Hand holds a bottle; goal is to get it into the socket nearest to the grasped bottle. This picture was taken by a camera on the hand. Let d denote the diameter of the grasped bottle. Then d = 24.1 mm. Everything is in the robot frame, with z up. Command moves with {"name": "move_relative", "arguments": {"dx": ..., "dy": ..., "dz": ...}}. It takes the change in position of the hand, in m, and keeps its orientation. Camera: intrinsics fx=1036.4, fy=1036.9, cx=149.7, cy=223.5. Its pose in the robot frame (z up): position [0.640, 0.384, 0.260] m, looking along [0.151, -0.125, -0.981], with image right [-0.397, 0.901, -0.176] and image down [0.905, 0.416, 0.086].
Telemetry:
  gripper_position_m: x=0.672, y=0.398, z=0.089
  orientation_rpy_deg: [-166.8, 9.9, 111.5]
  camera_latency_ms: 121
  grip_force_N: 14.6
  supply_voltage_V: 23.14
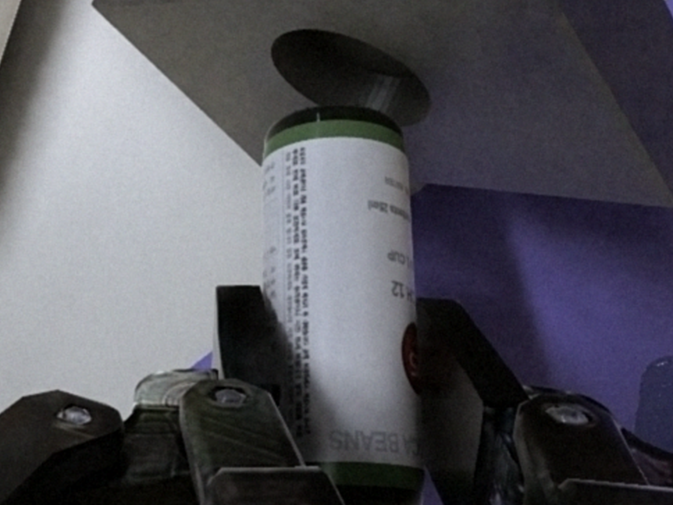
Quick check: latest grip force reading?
14.6 N
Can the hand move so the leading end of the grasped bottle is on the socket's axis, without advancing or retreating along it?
{"name": "move_relative", "arguments": {"dx": -0.002, "dy": -0.001, "dz": 0.005}}
